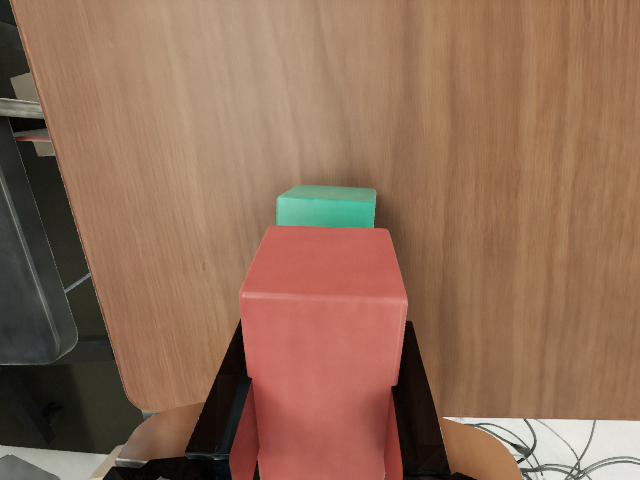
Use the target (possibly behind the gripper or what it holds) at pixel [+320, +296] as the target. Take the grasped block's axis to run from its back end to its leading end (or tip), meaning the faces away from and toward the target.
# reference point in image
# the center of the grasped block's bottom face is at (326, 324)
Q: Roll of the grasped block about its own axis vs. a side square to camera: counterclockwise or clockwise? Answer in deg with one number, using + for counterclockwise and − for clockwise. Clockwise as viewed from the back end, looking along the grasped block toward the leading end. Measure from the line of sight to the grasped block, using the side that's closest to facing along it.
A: 3

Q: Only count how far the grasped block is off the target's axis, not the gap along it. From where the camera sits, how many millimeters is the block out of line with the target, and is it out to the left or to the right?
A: 4.4 mm, to the right

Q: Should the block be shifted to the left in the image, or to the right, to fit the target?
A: It should be shifted to the left.

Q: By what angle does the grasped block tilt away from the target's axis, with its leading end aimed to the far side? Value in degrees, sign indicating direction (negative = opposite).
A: -8

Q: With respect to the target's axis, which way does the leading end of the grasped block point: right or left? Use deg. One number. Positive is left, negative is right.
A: 9

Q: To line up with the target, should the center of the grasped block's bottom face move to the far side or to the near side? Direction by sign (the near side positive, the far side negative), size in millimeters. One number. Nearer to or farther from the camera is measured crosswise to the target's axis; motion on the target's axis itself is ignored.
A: 2.5

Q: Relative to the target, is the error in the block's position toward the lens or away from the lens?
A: Away from the lens

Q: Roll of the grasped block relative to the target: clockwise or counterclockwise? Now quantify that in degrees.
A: 1° counterclockwise
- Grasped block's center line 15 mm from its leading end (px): (323, 364)
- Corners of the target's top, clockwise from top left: (274, 195), (376, 202), (361, 387), (273, 374)
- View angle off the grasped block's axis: 39°
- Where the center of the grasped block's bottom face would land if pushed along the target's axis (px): (331, 308)
